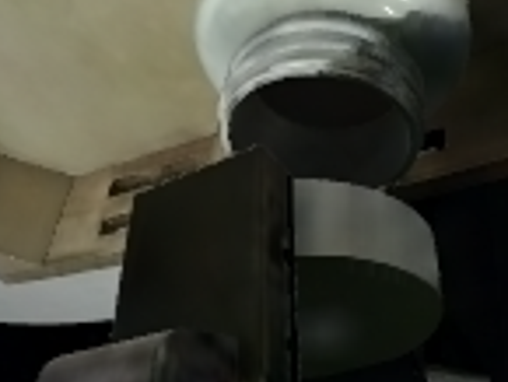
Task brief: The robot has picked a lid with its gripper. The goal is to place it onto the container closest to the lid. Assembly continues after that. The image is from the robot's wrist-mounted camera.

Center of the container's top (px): [319, 142]
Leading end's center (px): [301, 261]
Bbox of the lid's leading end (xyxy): [168, 178, 433, 320]
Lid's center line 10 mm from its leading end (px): [304, 320]
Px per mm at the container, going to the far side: 3.8
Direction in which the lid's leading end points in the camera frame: [-0.11, -0.68, 0.72]
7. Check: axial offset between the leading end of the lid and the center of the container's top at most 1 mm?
No
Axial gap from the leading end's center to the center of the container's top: 23.8 mm
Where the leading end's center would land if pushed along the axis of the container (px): [315, 142]
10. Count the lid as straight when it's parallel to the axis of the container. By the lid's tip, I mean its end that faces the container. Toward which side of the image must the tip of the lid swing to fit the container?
Right
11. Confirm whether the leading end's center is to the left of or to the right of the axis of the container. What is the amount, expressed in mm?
Left, 0.6 mm
